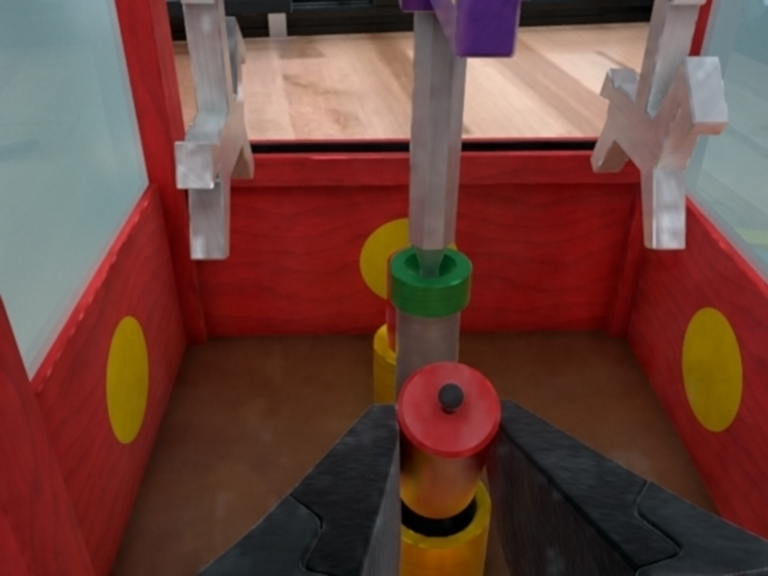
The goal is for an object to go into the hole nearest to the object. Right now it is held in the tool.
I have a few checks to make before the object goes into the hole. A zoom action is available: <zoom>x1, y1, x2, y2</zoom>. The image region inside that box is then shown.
<zoom>270, 186, 660, 576</zoom>
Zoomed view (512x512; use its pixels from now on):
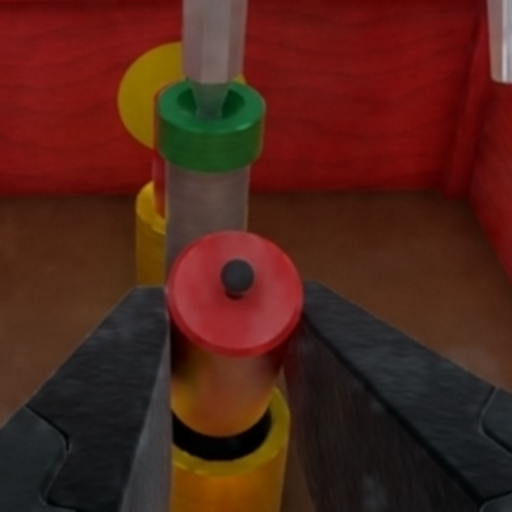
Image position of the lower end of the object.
(217, 383)
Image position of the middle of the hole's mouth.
(216, 413)
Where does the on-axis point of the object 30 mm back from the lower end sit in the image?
(233, 296)
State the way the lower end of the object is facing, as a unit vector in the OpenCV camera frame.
[0.01, 0.53, 0.85]
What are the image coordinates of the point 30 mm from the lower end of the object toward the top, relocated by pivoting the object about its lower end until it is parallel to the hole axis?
(228, 200)
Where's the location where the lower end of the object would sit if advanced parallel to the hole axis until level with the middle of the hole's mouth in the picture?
(215, 417)
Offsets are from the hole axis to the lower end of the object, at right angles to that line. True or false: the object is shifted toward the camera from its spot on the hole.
True
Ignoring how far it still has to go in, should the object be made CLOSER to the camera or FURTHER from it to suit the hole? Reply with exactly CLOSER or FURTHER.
FURTHER
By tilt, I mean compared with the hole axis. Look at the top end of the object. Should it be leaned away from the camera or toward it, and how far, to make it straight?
Away from the camera, 26 degrees
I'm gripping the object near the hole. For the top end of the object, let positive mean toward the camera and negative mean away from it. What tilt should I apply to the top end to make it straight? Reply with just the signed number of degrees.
-26
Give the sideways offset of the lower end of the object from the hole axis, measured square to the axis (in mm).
1 mm
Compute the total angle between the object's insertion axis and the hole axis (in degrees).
26°
